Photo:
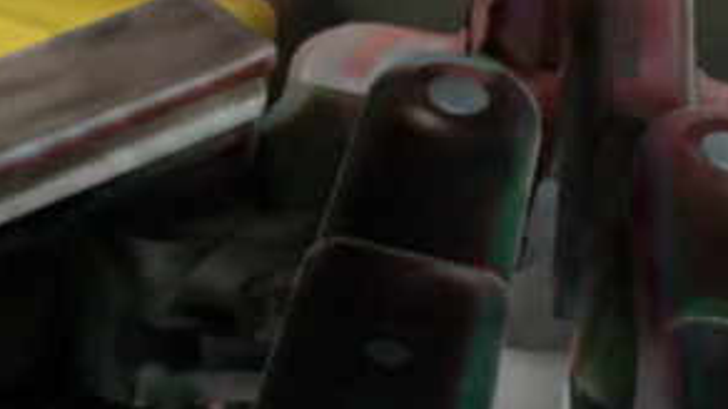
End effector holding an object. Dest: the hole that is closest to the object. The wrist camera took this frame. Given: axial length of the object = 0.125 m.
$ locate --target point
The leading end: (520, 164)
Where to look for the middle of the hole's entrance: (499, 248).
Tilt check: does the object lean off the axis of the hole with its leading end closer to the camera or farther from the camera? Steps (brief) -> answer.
If it were straight, the object would be seen about 61° from end-on
It's seen about 46° from end-on
Its back end leans 61 - 46 = 15° closer to the camera, so its leading end points farther from the camera
Answer: farther

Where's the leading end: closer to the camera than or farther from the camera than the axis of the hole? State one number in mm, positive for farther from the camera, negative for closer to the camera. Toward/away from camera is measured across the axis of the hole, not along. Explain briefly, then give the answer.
Leading end at (520, 164), hole at (499, 248)
Gap along the axis ≈ 4.7 mm
Pushed straight in, it lands at (510, 204)
Its miss has a component of 45.3 px farther from the camera
Scale that way ≈ 5.29 px/mm
Offset = 45.3 / 5.29 = 8.6 mm
Answer: +8.6

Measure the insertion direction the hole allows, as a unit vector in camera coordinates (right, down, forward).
[-0.21, 0.86, 0.47]

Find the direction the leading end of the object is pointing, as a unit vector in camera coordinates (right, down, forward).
[-0.17, 0.71, 0.69]

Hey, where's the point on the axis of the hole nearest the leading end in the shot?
(510, 207)
